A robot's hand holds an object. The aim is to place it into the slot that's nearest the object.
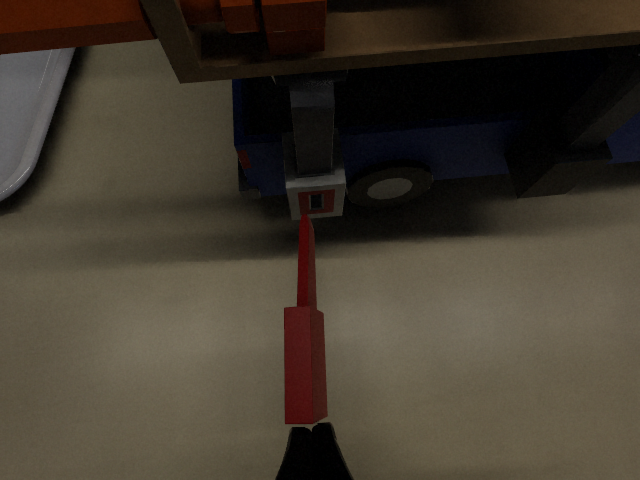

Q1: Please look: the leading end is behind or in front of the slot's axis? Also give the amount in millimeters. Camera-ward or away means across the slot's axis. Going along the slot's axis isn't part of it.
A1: In front, 0.3 mm
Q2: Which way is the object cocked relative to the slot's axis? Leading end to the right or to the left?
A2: Right
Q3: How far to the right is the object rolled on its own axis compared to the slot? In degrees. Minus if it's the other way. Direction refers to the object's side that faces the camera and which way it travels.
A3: -16
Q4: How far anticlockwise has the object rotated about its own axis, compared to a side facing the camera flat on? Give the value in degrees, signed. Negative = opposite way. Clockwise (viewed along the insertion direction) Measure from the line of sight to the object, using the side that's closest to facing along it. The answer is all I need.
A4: 16
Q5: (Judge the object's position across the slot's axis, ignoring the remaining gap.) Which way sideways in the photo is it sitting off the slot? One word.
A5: left
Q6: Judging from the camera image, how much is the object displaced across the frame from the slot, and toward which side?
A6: 4.6 mm toward the left
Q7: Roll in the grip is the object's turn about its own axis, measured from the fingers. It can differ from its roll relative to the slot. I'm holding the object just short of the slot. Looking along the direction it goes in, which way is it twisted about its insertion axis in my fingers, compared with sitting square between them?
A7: Counterclockwise
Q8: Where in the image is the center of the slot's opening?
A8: (316, 202)
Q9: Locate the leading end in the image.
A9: (306, 216)
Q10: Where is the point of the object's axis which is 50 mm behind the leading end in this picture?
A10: (309, 349)
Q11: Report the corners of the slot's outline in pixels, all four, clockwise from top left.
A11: (310, 195), (323, 194), (322, 208), (310, 209)
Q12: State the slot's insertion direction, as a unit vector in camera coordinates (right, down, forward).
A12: [-0.10, -0.94, 0.32]
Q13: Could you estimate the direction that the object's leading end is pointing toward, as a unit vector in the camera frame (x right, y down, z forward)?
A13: [-0.04, -0.95, 0.32]
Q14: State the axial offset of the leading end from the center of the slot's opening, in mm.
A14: 5.8 mm
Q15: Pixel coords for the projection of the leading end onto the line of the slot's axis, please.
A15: (317, 215)
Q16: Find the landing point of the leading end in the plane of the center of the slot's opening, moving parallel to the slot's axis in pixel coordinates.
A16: (305, 203)
